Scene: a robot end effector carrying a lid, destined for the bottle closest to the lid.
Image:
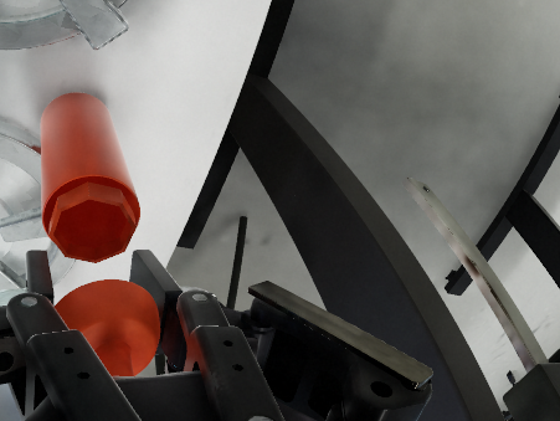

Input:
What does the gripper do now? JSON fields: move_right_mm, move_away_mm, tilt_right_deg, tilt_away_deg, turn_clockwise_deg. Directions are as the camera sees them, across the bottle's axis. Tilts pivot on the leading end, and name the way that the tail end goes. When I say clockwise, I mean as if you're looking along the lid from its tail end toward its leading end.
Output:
{"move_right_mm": -1.4, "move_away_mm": -12.6, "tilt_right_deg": -8, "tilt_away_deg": 9, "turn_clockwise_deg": 0}
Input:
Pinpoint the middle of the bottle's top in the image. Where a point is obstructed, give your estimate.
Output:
x=92, y=231
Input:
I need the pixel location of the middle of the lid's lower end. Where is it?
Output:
x=102, y=325
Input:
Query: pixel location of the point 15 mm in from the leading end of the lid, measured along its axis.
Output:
x=111, y=359
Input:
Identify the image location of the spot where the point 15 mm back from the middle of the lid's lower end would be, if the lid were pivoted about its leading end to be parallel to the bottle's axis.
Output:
x=104, y=365
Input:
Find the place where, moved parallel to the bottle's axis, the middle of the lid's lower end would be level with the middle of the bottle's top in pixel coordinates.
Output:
x=98, y=258
